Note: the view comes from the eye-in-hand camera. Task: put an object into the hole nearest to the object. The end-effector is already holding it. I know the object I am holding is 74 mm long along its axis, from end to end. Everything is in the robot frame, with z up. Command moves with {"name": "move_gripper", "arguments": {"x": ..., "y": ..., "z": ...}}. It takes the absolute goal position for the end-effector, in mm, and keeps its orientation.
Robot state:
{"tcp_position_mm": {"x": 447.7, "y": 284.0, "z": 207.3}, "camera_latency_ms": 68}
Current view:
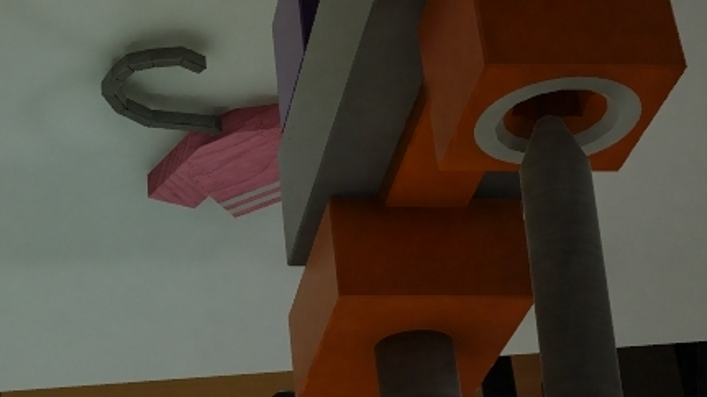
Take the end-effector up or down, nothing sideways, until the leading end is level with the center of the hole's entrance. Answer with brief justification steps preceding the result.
Now at {"x": 447.7, "y": 284.0, "z": 207.3}
Move by {"x": 0.0, "y": 0.0, "z": -2.7}
x: 447.7 + 0.0 = 447.7
y: 284.0 + 0.0 = 284.0
z: 207.3 - 2.7 = 204.6
Answer: {"name": "move_gripper", "arguments": {"x": 447.7, "y": 284.0, "z": 204.6}}
